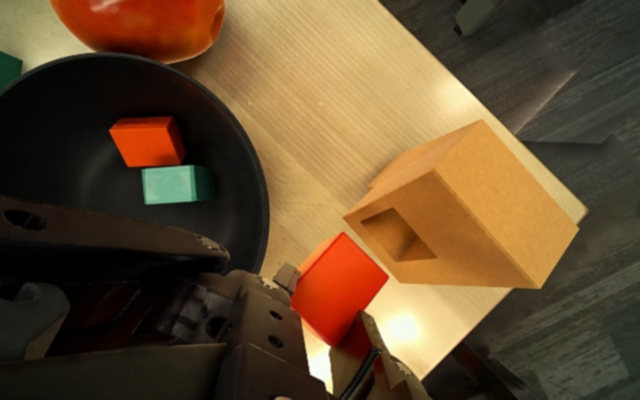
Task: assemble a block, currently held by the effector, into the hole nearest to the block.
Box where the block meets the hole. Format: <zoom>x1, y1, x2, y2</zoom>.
<zoom>260, 130, 530, 400</zoom>
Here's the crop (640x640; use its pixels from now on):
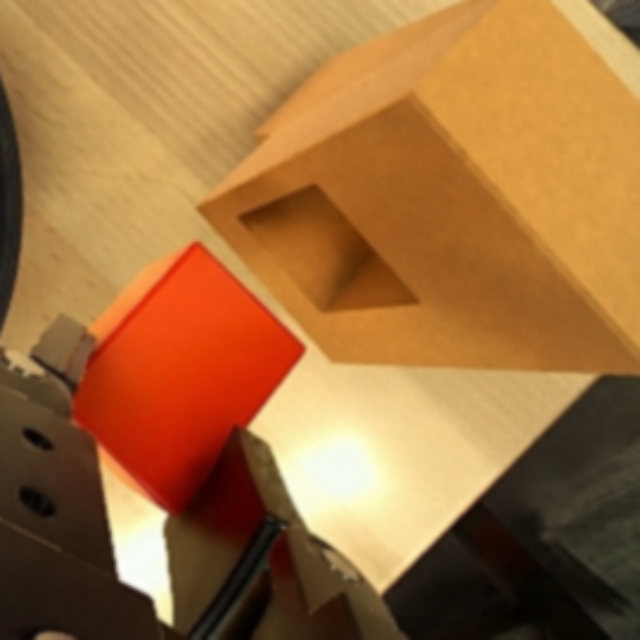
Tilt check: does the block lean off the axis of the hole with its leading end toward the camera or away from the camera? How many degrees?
Toward, 1°
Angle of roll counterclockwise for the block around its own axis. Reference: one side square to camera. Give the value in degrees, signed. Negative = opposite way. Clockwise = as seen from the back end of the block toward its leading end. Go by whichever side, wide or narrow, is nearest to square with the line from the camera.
-11
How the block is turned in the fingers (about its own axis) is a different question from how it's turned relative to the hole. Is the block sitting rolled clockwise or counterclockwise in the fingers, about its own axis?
Clockwise
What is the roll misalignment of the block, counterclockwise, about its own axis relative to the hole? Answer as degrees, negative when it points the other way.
2
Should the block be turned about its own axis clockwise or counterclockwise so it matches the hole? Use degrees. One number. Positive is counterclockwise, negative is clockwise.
-2
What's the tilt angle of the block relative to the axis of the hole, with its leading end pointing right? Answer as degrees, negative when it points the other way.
-4
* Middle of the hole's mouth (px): x=318, y=255
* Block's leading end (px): x=219, y=302
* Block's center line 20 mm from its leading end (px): x=152, y=380
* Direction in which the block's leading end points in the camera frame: [0.66, -0.67, 0.35]
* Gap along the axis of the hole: 22 mm
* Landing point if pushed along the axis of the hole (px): x=290, y=229
